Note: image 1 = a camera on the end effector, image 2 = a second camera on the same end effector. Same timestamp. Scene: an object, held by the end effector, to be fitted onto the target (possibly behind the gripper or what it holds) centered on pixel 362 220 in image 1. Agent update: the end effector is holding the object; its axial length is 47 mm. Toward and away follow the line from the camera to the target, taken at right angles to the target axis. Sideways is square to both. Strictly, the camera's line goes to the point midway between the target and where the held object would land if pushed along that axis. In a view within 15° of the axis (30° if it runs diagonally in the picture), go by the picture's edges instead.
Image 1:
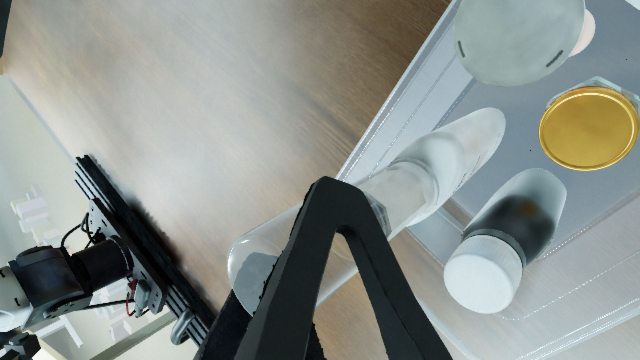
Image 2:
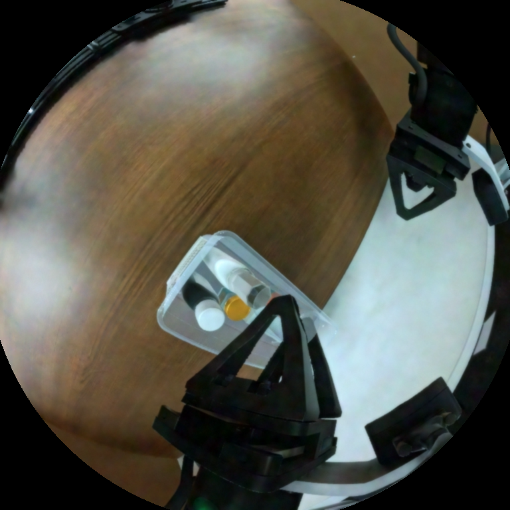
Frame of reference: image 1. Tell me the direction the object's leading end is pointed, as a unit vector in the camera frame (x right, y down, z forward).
[0.58, -0.29, 0.76]

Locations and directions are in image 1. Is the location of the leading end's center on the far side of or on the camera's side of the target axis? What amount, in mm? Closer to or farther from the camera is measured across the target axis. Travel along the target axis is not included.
camera's side, 3.0 mm

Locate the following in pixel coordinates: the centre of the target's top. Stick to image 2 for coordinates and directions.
(259,296)

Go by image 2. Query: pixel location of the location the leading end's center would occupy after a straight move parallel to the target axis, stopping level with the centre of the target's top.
(262,296)

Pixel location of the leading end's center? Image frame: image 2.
(269,302)

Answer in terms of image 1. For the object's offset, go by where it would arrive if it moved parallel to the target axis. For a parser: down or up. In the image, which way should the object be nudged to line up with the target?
down

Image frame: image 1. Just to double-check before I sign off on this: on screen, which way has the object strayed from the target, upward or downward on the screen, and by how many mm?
Upward, 2.4 mm

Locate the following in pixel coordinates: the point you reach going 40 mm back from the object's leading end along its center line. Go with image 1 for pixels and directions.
(275,274)

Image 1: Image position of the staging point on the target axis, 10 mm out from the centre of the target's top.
(349,230)

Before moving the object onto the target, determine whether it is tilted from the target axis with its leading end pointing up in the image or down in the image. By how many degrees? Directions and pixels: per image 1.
up, 0.9°

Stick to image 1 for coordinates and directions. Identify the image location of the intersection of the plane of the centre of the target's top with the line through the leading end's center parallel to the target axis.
(363,212)

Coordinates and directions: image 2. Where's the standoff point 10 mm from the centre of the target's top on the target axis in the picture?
(264,301)

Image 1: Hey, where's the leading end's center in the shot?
(347,223)

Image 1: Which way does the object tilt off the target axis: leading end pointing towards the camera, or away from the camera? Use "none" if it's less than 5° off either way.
none
